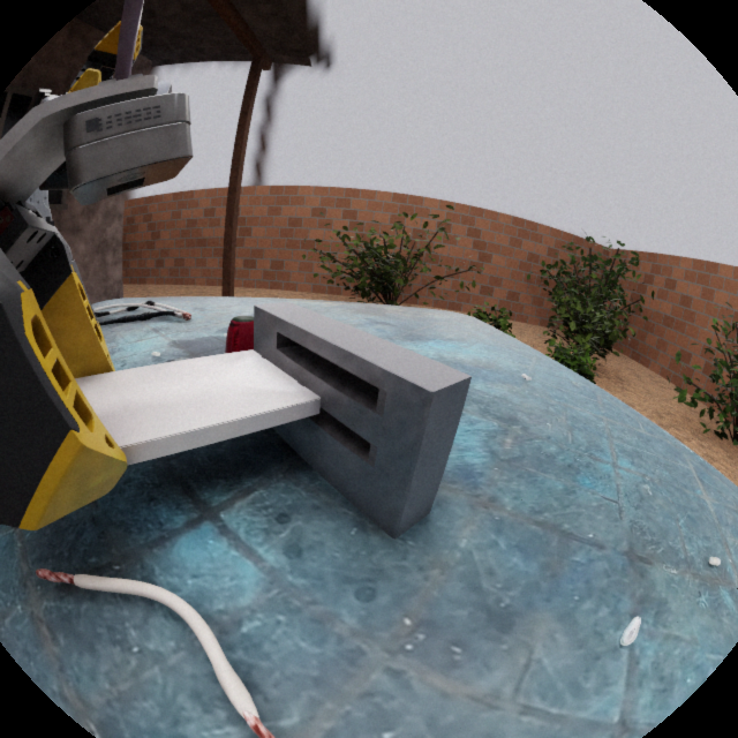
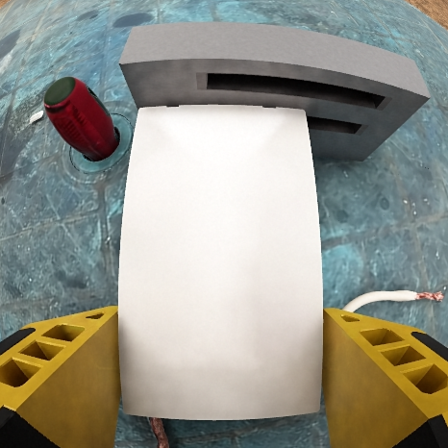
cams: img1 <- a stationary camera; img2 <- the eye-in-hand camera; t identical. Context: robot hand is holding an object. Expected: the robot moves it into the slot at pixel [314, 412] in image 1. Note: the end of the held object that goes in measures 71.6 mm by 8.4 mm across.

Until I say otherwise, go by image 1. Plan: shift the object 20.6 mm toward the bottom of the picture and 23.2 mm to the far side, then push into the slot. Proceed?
No. That move goes the wrong way. Move the object 20.6 mm toward the bottom of the picture and 23.2 mm to the near side. Then guide it straight in.
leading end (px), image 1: (281, 376)
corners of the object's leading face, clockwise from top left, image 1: (253, 349), (323, 397), (322, 412), (253, 361)
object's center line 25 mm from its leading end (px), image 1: (237, 385)
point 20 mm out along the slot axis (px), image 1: (275, 424)
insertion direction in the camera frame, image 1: [0.72, -0.17, 0.67]
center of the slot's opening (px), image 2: (288, 120)
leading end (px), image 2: (221, 109)
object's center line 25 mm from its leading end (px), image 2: (221, 158)
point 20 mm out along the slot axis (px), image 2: (291, 158)
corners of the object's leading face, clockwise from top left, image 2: (138, 107), (304, 107), (300, 117), (143, 117)
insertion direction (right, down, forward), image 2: [0.01, -0.98, 0.17]
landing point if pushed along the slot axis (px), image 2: (221, 109)
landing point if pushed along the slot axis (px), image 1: (281, 376)
